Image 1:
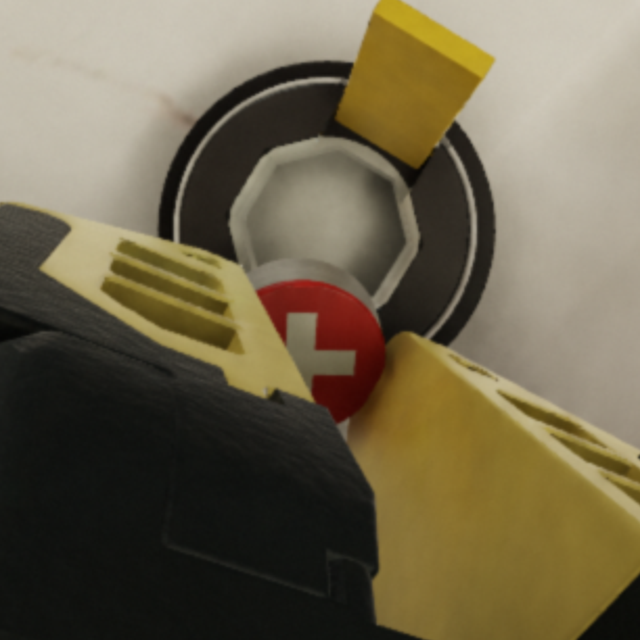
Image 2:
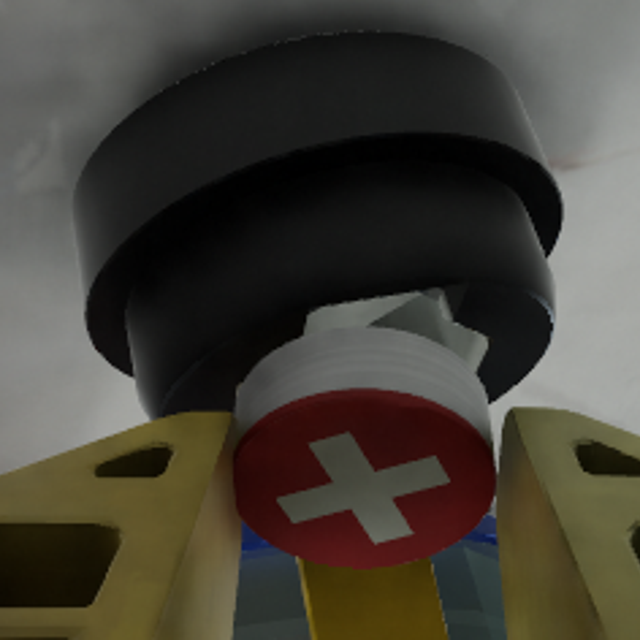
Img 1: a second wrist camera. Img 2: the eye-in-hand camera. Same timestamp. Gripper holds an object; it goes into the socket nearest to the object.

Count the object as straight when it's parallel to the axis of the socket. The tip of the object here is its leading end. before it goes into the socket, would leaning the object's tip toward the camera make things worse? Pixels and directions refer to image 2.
no
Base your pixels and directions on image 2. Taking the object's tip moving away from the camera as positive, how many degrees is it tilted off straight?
21°
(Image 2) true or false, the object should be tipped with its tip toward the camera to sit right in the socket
true
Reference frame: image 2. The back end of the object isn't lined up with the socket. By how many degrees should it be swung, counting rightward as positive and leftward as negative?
+12°
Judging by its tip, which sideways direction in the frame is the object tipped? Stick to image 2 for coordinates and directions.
Right
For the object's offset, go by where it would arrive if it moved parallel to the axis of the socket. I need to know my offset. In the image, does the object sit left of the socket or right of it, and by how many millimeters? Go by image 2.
Left of it, 1 mm
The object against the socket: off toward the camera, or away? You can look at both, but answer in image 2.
toward the camera
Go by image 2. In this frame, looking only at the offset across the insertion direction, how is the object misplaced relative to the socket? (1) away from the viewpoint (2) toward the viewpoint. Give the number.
2
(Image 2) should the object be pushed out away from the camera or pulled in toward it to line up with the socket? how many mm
pushed out away from the camera, 12 mm
